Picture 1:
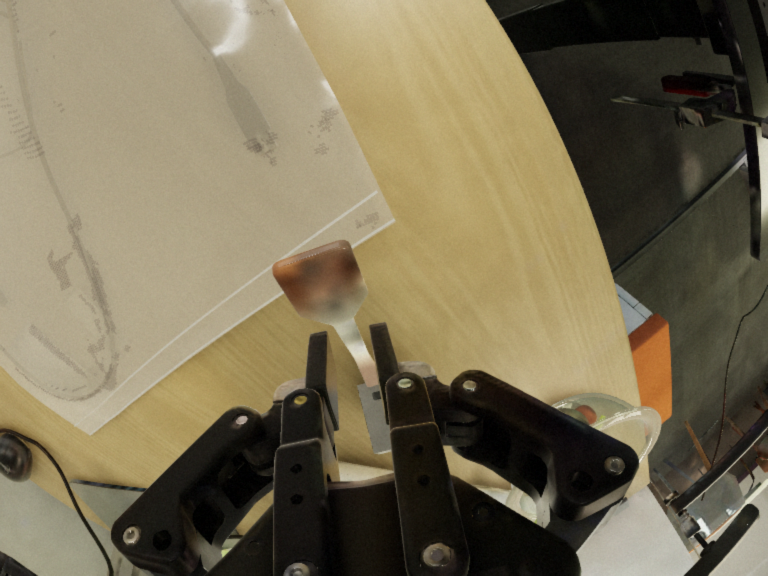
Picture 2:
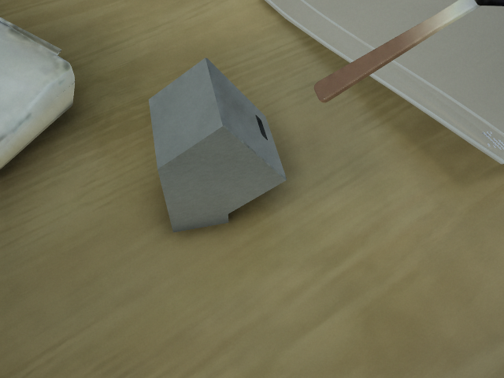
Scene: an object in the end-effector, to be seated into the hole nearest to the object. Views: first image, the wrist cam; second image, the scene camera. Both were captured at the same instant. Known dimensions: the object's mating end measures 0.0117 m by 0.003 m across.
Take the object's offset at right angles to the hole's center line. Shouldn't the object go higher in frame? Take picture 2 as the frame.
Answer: Yes
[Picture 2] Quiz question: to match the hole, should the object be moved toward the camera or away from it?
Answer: Toward it
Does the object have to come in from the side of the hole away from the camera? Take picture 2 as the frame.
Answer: Yes
